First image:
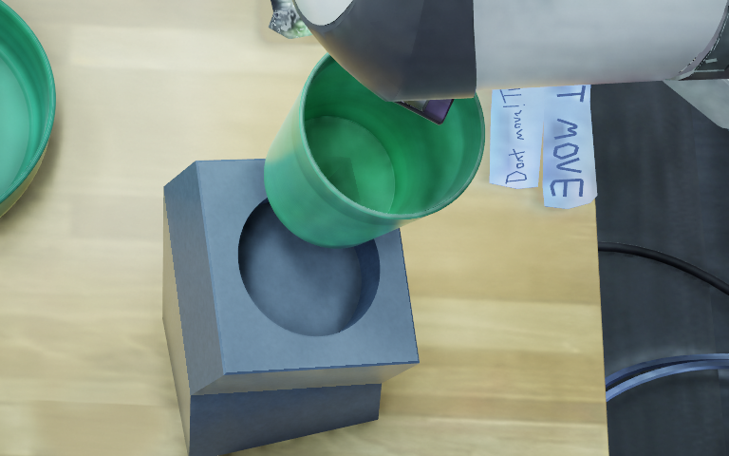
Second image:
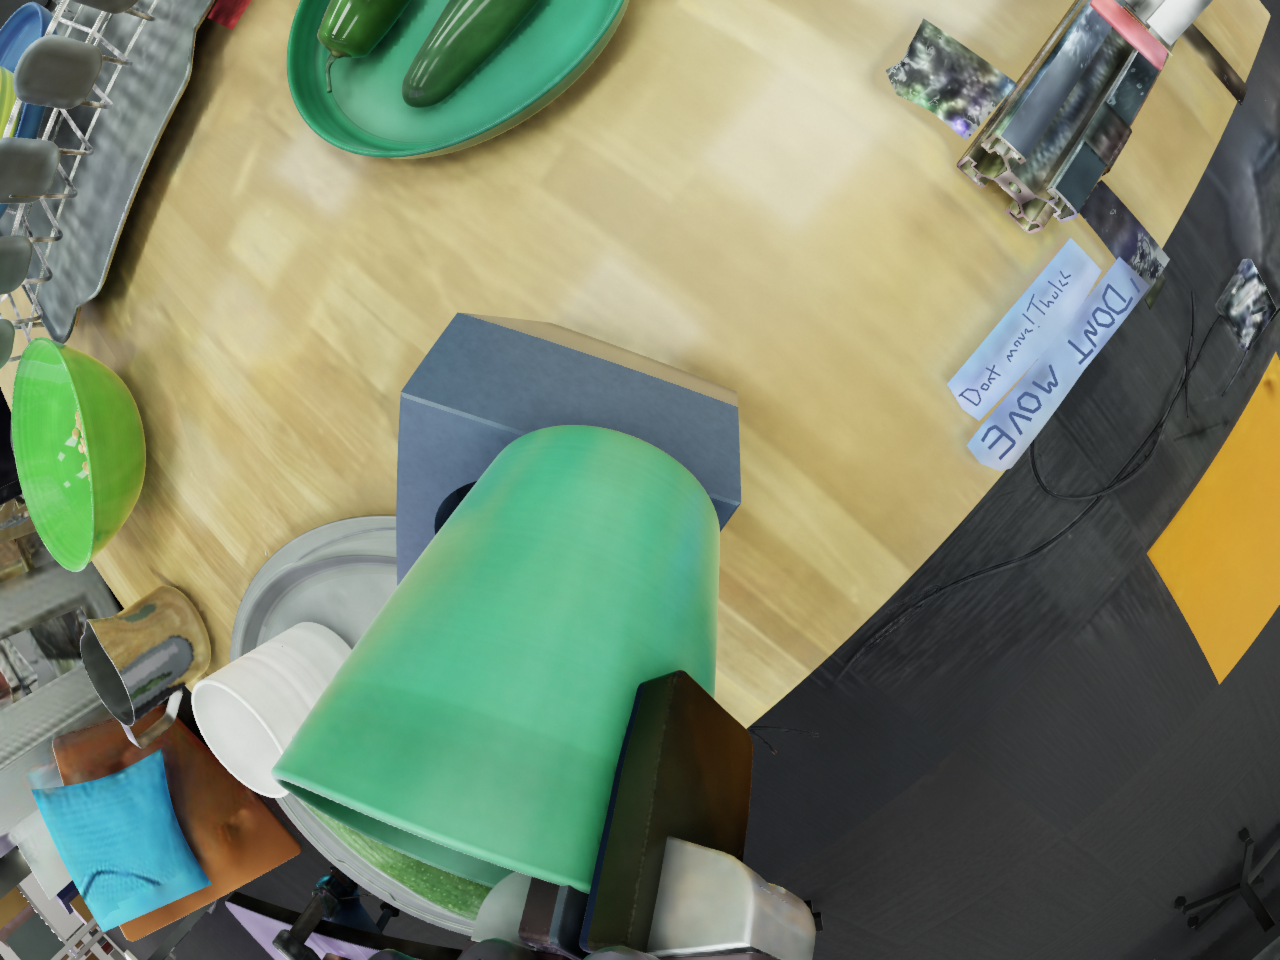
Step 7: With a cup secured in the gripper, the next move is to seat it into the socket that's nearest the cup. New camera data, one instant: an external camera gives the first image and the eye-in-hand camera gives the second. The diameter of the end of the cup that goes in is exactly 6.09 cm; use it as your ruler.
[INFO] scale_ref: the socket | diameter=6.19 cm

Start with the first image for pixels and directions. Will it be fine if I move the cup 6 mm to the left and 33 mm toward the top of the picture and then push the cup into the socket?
Not yet. That move goes the wrong way. Tilt the cup's rear end 6.1° to the right, pivoting on its leading end. Move the cup 6 mm to the left and 33 mm toward the bottom of the picture. Then slide it straight in.

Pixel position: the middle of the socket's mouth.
[309, 261]

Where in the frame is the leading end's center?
[330, 180]

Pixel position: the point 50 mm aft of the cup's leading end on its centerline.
[367, 148]

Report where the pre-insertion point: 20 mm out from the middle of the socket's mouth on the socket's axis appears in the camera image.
[328, 249]

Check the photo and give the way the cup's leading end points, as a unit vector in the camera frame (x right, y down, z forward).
[-0.29, 0.24, 0.93]

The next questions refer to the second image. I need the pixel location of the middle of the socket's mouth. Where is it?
[536, 555]

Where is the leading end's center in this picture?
[601, 517]

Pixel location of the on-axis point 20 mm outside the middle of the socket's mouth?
[520, 613]

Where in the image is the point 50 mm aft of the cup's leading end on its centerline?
[534, 704]

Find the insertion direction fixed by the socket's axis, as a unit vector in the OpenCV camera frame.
[0.11, -0.70, 0.71]

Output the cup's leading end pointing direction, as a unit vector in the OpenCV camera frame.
[0.21, -0.67, 0.71]

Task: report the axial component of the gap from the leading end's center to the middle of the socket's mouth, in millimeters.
6 mm

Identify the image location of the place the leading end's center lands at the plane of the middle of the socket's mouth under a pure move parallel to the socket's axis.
[605, 497]

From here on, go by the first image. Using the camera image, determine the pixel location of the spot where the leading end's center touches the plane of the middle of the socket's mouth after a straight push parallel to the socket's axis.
[324, 185]

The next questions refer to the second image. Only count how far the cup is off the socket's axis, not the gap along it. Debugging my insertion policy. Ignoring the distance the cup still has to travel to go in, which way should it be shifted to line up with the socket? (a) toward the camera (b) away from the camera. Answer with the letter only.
b

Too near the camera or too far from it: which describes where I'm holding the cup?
Too near the camera.
